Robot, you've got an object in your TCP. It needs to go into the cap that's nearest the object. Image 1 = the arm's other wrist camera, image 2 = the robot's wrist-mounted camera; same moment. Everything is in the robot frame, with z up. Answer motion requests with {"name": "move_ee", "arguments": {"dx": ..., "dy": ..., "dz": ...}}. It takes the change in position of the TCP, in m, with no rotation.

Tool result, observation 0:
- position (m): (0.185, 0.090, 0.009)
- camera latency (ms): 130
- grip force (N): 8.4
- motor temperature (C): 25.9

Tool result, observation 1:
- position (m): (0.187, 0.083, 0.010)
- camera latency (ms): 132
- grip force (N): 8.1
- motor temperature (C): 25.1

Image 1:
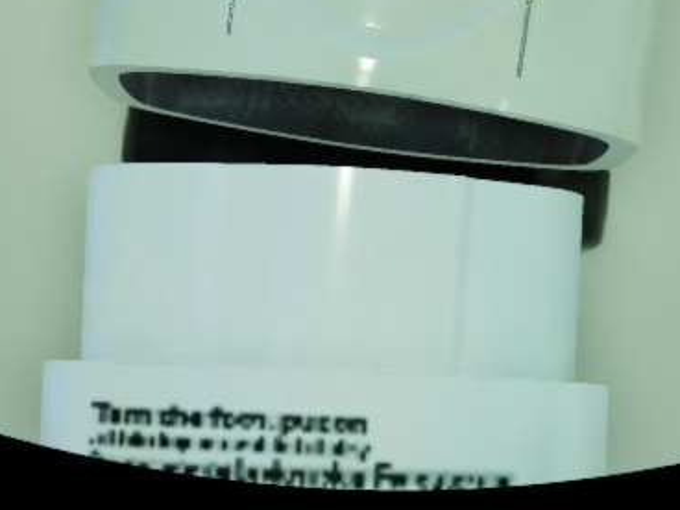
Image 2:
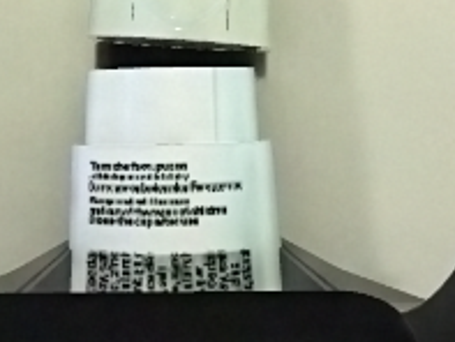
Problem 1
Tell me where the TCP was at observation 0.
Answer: (0.185, 0.090, 0.009)

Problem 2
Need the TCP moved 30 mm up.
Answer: {"name": "move_ee", "arguments": {"dx": 0.000, "dy": 0.000, "dz": 0.030}}
